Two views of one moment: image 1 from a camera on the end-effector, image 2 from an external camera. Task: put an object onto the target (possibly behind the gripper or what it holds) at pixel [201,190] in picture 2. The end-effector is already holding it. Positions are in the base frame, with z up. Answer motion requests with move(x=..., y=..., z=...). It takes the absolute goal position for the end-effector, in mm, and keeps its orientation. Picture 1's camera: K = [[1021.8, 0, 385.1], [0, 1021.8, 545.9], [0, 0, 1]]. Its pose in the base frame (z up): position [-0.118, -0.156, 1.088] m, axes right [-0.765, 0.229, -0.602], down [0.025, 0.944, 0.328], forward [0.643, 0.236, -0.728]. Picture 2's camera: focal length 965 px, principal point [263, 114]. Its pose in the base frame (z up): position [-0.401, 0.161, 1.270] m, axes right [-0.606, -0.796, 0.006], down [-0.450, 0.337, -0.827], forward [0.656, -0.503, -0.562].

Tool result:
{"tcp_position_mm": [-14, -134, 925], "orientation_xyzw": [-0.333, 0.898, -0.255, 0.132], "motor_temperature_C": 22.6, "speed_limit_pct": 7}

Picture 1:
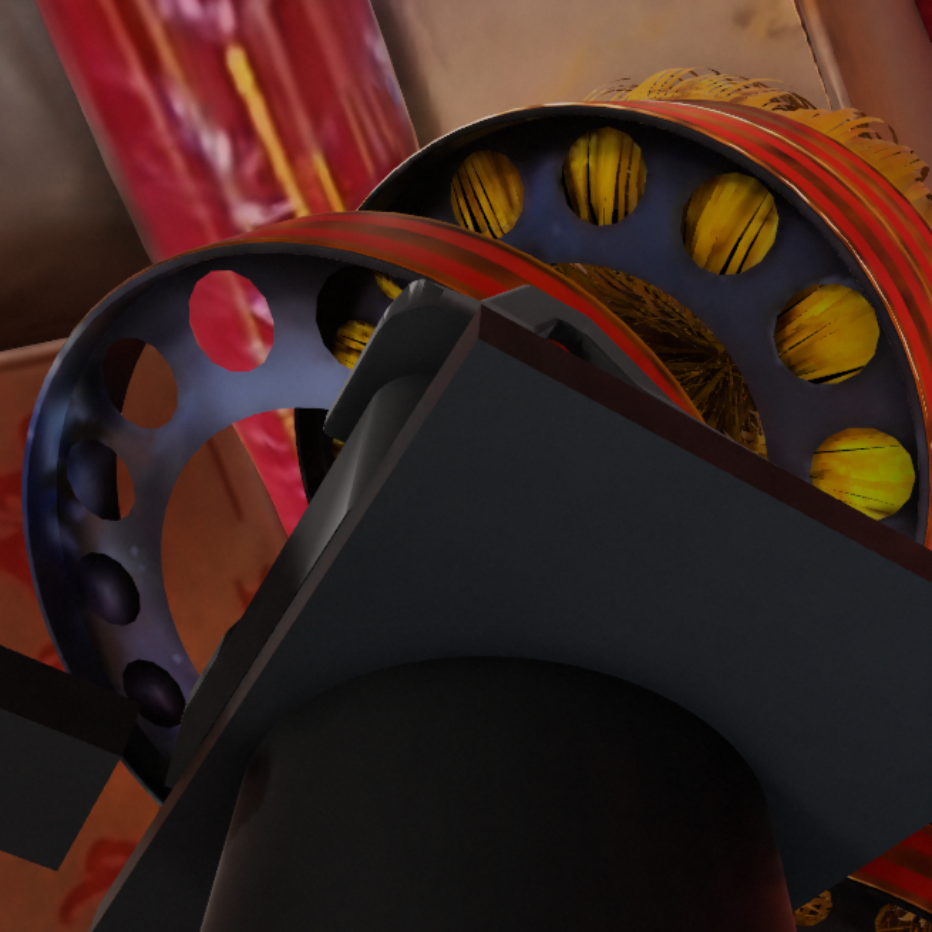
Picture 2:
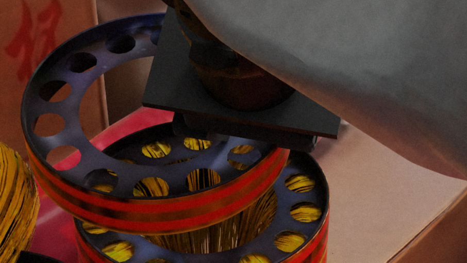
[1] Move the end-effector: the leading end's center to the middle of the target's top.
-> move(x=-39, y=-146, z=889)
